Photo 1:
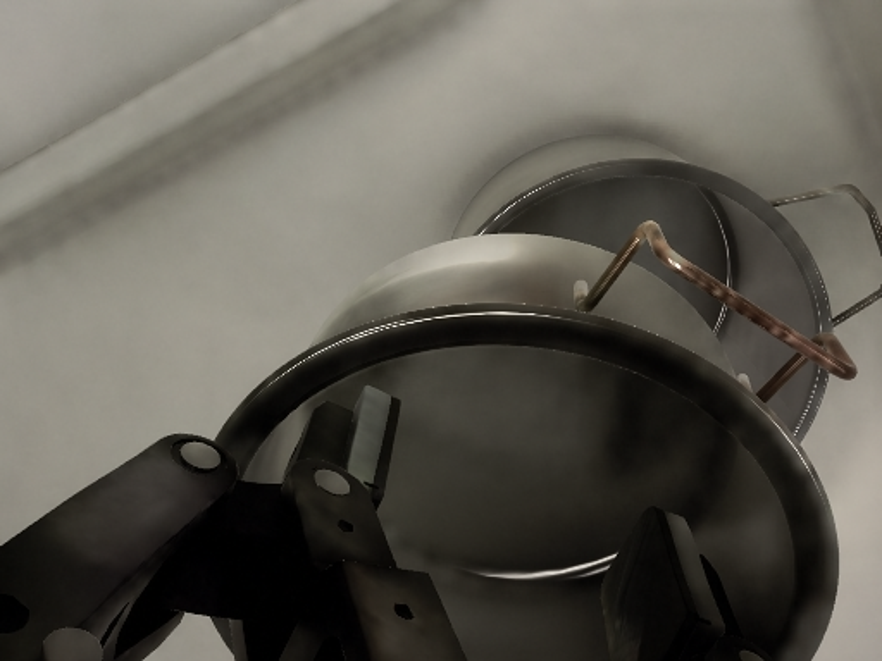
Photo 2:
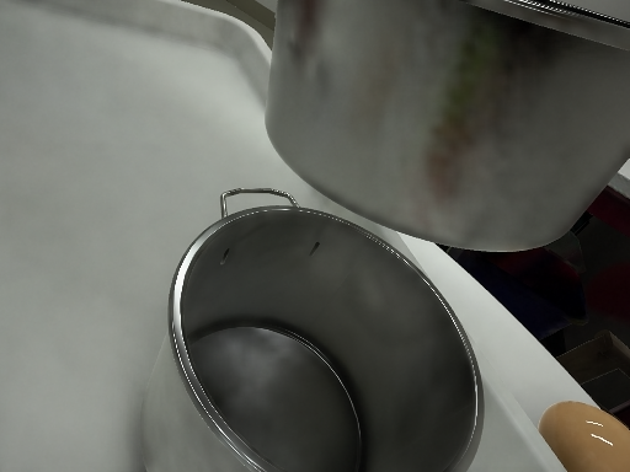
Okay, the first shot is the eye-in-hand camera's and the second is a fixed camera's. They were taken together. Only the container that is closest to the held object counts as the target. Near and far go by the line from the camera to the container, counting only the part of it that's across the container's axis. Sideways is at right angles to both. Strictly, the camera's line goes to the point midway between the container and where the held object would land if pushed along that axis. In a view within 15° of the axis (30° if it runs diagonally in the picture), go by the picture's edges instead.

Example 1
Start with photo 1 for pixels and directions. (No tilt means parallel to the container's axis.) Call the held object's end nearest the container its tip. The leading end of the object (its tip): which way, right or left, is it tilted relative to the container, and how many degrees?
Right, 9°

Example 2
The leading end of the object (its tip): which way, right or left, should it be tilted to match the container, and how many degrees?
Left, 9°

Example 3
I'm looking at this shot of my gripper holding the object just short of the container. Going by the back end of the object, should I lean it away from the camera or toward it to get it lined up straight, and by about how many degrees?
Toward the camera, 9°

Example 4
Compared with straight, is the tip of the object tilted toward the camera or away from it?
The tip is tilted 9° toward the camera.

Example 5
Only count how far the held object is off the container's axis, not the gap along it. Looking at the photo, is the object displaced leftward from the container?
Yes

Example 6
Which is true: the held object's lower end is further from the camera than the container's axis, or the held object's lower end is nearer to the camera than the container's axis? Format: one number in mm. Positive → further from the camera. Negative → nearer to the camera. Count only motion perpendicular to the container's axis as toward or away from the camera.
-11.7
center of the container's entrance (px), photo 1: (628, 363)
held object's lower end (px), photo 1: (514, 423)
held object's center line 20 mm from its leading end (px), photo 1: (510, 488)
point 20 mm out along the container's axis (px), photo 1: (643, 396)
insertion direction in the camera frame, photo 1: [0.01, -0.32, 0.95]
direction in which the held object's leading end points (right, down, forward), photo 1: [0.11, -0.50, 0.86]
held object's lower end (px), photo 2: (412, 161)
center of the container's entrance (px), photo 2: (342, 321)
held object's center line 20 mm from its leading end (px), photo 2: (440, 92)
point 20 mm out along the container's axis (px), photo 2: (377, 278)
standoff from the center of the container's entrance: 40.3 mm
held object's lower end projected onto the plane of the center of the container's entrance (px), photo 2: (346, 253)
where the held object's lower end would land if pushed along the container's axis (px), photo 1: (504, 353)

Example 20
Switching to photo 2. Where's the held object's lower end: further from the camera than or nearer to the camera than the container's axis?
further

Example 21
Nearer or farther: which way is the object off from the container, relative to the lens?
Farther
